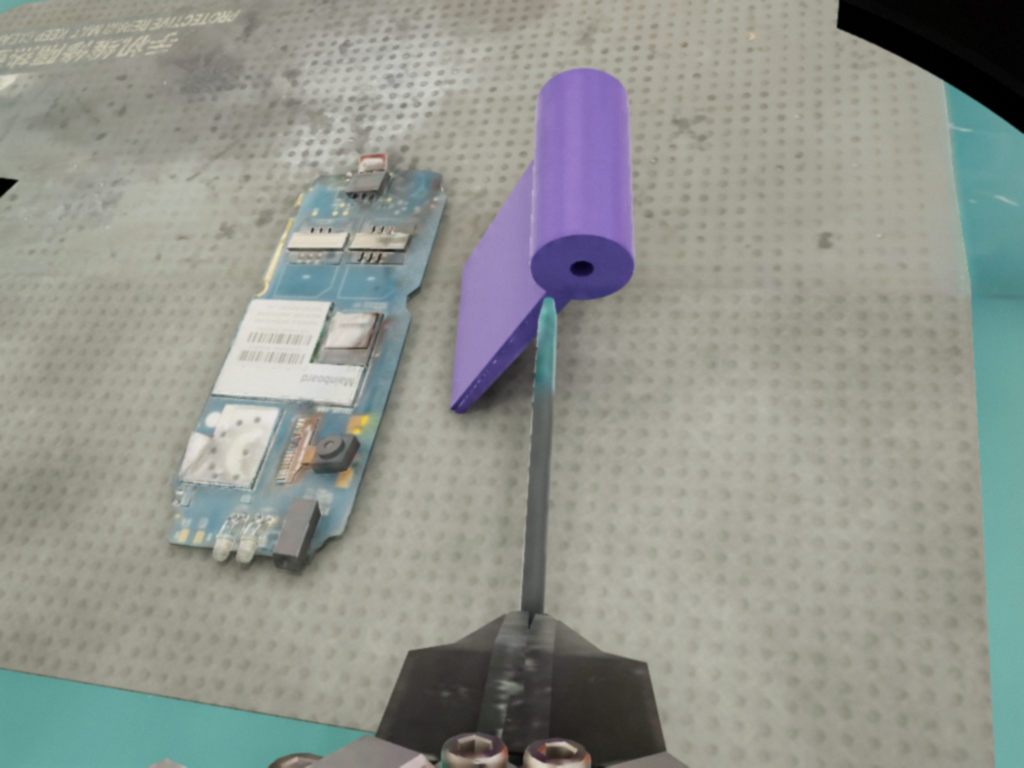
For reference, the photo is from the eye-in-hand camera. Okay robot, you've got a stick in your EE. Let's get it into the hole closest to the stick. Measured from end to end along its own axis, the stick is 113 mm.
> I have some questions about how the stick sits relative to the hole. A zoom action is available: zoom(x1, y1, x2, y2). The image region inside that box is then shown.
zoom(450, 190, 700, 440)
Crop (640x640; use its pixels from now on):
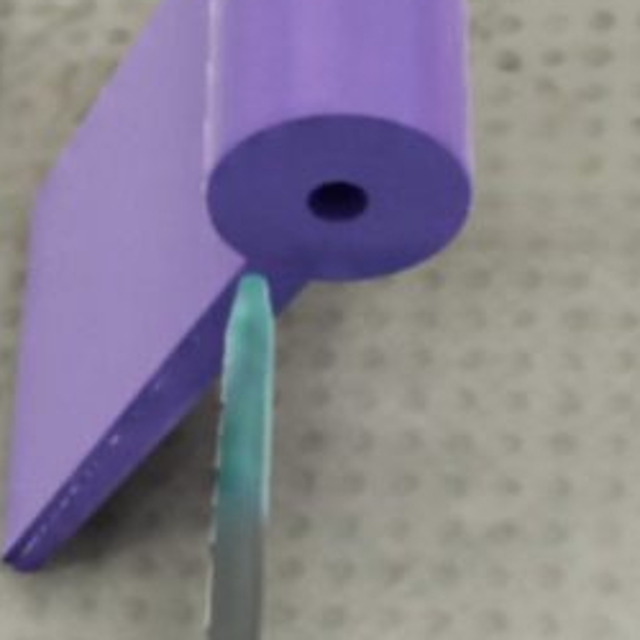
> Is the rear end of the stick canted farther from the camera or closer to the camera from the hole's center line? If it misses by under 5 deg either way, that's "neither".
neither
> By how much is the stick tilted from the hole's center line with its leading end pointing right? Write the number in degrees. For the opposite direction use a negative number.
1
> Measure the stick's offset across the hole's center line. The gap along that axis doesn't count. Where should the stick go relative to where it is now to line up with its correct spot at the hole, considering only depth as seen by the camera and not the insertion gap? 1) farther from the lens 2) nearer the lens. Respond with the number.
2
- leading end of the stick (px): (252, 282)
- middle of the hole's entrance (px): (337, 201)
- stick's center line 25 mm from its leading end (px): (236, 578)
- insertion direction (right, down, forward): [0.04, -0.85, 0.53]
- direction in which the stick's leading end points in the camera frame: [0.06, -0.85, 0.52]
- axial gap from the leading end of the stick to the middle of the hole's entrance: 3 mm
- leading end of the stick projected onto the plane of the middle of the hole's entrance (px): (253, 247)
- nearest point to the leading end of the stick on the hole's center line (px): (337, 237)
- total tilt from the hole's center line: 1 deg
